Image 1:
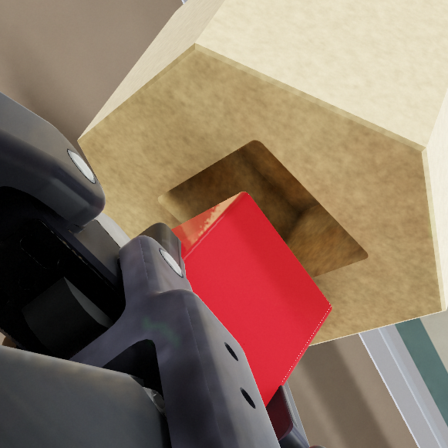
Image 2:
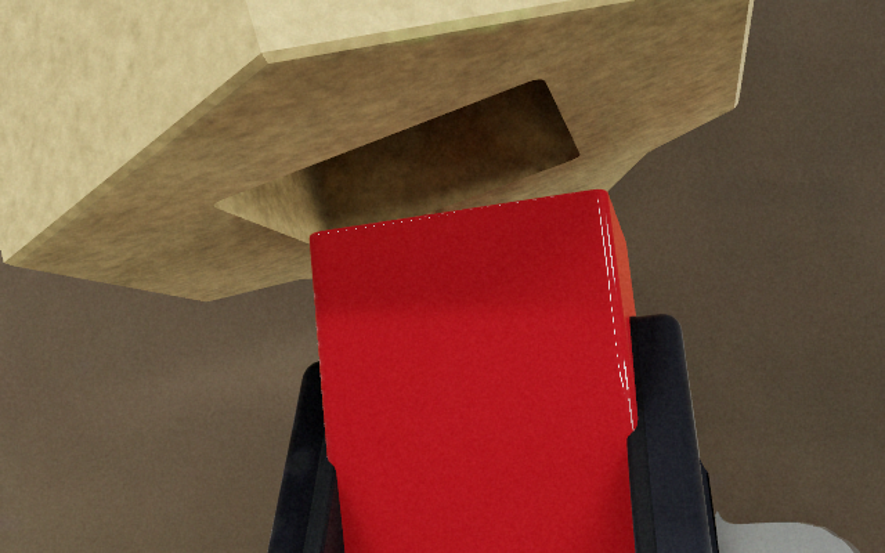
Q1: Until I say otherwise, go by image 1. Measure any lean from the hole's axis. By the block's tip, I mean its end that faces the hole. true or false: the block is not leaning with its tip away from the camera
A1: false
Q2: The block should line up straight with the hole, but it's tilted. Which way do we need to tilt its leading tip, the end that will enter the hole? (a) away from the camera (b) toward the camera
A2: b
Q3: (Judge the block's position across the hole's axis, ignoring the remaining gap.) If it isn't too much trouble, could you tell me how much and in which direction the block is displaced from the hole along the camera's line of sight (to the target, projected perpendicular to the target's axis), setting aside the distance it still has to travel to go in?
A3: 7 mm away from the camera
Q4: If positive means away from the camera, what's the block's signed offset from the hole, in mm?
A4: +7 mm
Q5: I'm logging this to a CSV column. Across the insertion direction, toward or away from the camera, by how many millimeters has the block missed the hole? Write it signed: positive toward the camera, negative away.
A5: -7
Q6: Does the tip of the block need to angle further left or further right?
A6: Further left
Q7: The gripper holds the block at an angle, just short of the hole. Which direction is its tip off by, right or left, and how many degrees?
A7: Right, 9 degrees
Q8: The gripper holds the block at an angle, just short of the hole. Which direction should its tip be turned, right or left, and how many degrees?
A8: Left, 9 degrees
